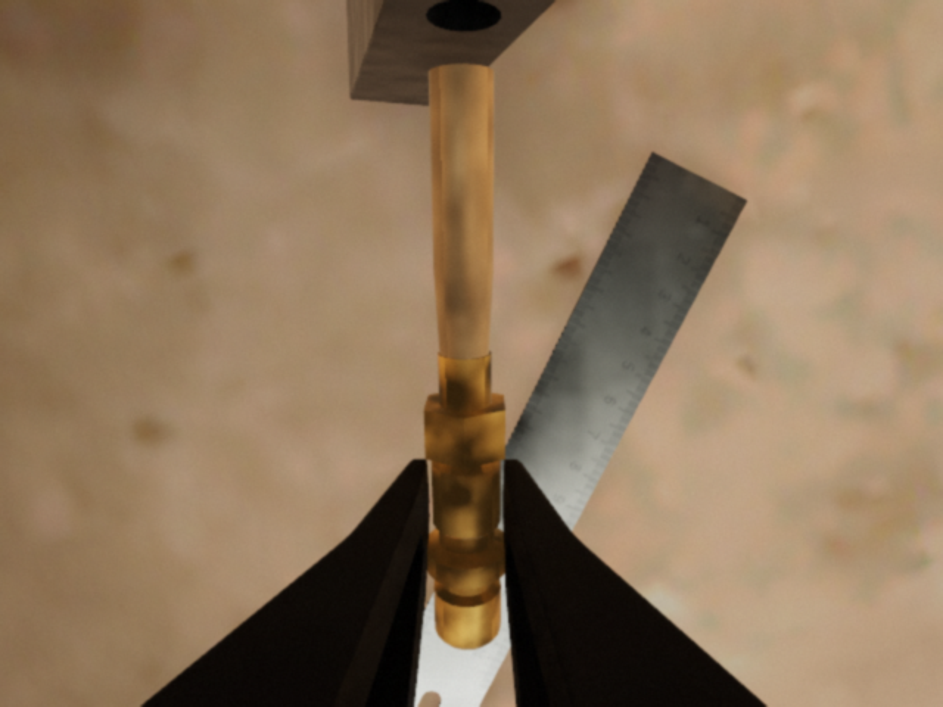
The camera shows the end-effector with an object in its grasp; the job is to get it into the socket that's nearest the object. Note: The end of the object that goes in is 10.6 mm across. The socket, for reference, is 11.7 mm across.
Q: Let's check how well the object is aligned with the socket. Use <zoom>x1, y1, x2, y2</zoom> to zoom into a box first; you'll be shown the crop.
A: <zoom>250, 0, 600, 350</zoom>
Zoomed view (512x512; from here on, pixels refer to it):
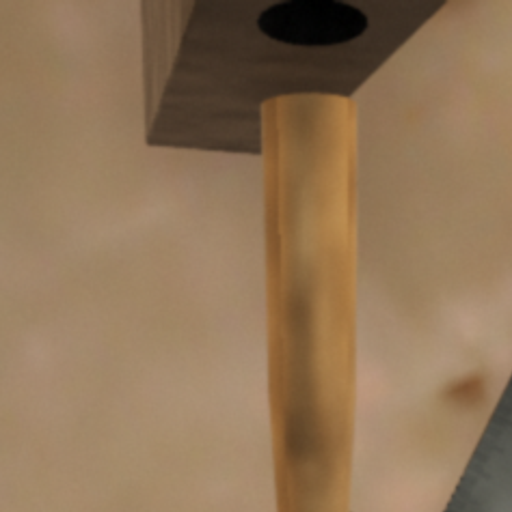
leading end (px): [309, 105]
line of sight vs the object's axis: 78 deg
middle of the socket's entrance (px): [312, 23]

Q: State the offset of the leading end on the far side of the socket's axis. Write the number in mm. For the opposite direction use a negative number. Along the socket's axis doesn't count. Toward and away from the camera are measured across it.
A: 2.8

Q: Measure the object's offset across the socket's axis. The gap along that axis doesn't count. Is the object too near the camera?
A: No
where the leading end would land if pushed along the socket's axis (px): [309, 34]
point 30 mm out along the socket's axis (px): [313, 311]
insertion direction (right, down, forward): [0.00, -0.99, -0.17]

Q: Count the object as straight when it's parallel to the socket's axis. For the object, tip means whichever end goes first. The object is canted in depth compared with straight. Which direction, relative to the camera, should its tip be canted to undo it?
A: Away from the camera

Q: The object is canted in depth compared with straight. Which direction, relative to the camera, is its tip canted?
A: Toward the camera
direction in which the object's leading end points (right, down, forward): [-0.01, -0.97, -0.25]
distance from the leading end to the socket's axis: 2.9 mm
